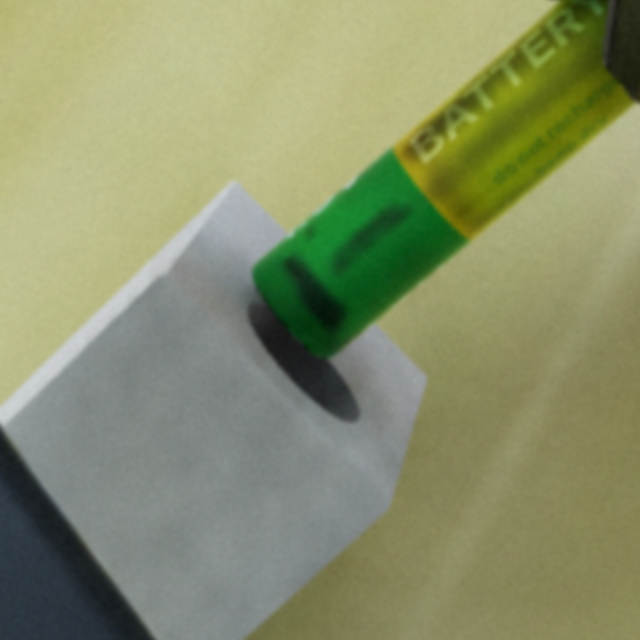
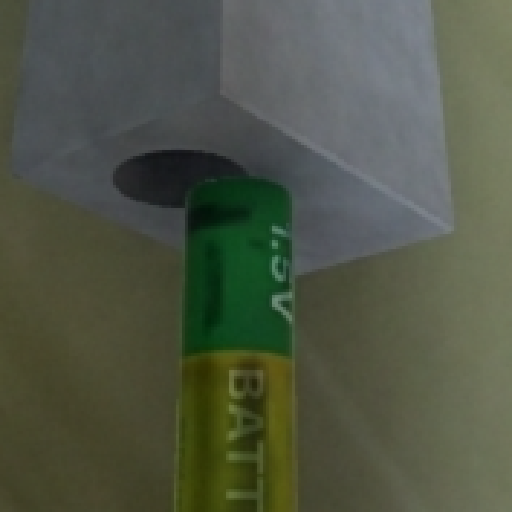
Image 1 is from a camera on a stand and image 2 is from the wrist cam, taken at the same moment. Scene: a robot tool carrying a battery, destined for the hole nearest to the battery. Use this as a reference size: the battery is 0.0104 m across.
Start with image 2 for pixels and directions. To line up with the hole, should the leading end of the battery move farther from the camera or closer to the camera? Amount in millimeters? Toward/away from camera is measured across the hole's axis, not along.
closer, 1.5 mm

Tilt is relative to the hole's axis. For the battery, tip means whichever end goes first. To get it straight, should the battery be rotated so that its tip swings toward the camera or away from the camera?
Away from the camera
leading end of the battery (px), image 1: [288, 315]
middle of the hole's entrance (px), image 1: [304, 362]
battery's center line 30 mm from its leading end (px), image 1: [562, 82]
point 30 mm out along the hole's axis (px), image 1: [570, 114]
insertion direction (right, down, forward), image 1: [-0.71, 0.64, 0.30]
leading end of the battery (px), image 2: [239, 193]
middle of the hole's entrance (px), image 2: [181, 180]
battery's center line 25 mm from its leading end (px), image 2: [236, 469]
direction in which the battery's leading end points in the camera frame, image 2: [0.00, -0.87, 0.49]
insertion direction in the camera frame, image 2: [-0.01, -0.83, 0.55]
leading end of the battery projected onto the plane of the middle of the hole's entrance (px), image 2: [239, 187]
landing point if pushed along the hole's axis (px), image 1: [283, 320]

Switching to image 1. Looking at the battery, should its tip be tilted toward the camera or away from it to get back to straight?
away

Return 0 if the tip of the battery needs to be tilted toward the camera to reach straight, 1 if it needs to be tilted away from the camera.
1

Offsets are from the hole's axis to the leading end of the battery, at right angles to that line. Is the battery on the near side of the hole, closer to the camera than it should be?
No

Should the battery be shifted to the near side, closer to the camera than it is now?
Yes

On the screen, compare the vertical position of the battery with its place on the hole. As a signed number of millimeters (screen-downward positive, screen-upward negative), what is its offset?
-3.8 mm

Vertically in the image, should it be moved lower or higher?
Lower
